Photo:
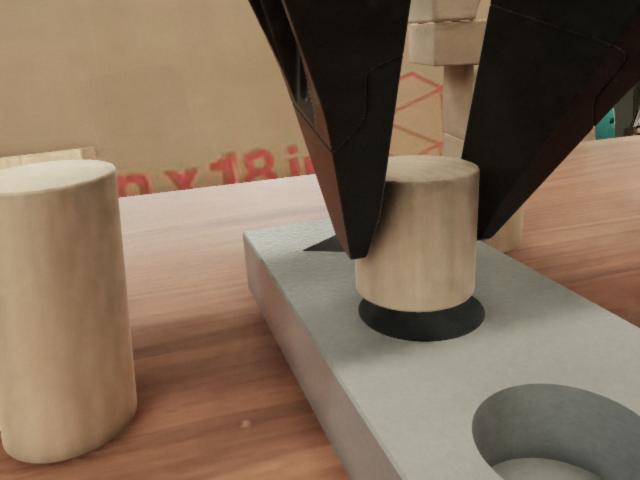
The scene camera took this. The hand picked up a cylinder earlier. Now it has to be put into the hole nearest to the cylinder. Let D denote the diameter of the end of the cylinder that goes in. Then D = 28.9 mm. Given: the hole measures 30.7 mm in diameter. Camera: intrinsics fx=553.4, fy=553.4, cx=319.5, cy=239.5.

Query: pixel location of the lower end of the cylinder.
[414, 286]

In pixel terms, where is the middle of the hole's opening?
[420, 308]

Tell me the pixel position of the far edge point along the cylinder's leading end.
[414, 264]

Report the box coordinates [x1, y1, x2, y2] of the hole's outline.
[358, 282, 484, 341]

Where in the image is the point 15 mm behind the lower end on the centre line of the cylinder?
[415, 228]

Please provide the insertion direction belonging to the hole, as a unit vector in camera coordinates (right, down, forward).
[0.05, 0.93, 0.35]

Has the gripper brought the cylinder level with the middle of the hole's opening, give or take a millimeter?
No

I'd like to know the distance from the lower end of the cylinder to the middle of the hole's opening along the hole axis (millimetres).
5.1 mm

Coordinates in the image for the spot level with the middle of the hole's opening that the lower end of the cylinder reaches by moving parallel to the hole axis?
[413, 304]

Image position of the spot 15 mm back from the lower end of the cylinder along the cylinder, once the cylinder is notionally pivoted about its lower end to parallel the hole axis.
[414, 229]

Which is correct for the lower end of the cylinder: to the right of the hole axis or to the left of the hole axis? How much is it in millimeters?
Left, 1.6 mm

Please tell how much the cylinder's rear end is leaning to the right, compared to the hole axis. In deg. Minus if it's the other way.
0

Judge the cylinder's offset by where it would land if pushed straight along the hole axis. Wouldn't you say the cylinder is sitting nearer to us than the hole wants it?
No

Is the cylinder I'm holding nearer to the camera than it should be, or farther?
It's farther than it should be.
